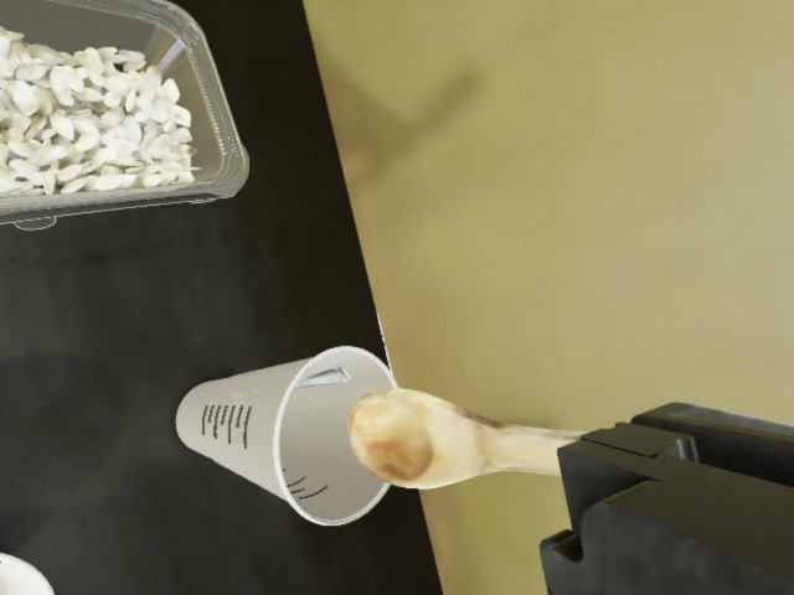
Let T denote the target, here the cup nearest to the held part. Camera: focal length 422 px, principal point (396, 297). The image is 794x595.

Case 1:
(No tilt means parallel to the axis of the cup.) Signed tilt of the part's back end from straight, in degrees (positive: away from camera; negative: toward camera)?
-9°

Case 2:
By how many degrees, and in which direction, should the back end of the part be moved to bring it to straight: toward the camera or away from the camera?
9°, away from the camera

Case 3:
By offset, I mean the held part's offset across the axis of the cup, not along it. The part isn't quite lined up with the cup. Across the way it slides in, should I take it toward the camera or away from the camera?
away

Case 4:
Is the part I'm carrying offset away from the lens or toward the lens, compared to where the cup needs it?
It's offset toward the lens.

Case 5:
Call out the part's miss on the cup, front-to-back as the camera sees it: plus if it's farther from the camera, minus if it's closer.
-8 mm

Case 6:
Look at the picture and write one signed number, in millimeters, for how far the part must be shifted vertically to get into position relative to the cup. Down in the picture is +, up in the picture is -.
-1 mm
